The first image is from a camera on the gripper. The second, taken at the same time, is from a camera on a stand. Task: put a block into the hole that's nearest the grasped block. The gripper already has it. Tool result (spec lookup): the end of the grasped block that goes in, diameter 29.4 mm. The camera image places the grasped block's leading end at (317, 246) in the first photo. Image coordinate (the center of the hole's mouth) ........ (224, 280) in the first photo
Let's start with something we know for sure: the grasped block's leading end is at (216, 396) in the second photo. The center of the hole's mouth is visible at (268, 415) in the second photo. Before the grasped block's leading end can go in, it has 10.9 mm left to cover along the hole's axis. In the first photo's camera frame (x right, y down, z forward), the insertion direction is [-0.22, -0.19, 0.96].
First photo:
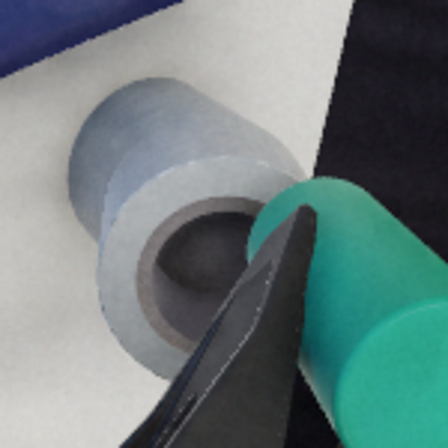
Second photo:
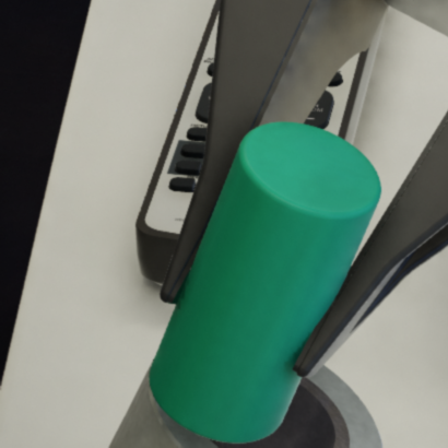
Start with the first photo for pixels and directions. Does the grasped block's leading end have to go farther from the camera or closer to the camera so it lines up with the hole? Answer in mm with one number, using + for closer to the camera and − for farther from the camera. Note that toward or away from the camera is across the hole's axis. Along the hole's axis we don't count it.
-4.0

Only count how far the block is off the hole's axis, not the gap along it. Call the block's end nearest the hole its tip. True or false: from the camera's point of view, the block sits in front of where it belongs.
True

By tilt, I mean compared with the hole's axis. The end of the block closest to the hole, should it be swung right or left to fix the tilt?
It should be swung right.

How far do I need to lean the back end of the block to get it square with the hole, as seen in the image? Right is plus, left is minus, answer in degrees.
-4.4°

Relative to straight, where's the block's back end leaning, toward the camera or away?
It's leaning away from the camera.

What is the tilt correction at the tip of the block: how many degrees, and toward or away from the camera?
1.7° away from the camera
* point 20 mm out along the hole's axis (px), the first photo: (235, 320)
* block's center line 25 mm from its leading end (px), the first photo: (357, 294)
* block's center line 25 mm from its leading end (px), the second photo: (253, 305)
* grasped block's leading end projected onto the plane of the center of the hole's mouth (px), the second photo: (196, 433)
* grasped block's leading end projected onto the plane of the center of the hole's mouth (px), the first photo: (307, 228)

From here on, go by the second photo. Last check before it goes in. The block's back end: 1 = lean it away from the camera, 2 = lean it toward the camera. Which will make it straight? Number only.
1

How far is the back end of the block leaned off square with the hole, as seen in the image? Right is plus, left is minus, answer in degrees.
-4.2°

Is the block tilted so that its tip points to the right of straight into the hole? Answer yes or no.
yes
